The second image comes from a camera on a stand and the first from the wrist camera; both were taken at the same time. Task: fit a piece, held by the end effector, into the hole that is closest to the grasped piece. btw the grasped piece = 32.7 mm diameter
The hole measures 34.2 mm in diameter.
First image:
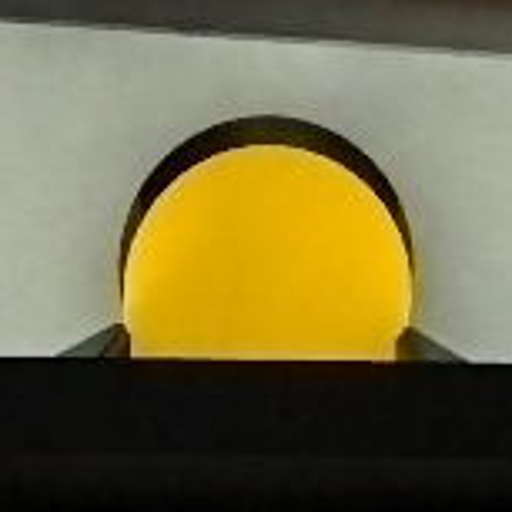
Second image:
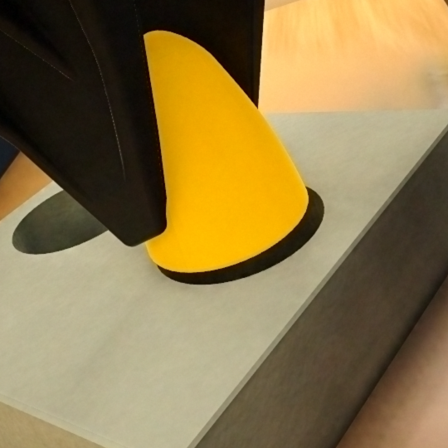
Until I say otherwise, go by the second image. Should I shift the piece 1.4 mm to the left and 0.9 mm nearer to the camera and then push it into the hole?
Not yet. That move goes the wrong way. Shift the piece 1.4 mm to the right and 0.9 mm nearer to the camera. Then guide it straight in.
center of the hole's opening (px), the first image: (266, 265)
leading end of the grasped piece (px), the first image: (267, 285)
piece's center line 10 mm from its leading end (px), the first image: (265, 332)
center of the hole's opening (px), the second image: (237, 229)
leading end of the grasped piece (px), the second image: (227, 223)
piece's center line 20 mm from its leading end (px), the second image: (191, 131)
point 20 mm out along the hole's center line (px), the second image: (203, 138)
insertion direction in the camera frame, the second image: [0.32, 0.80, 0.50]
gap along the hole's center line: 1.5 mm
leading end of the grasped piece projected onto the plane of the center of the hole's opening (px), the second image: (230, 229)
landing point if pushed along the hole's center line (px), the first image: (268, 279)
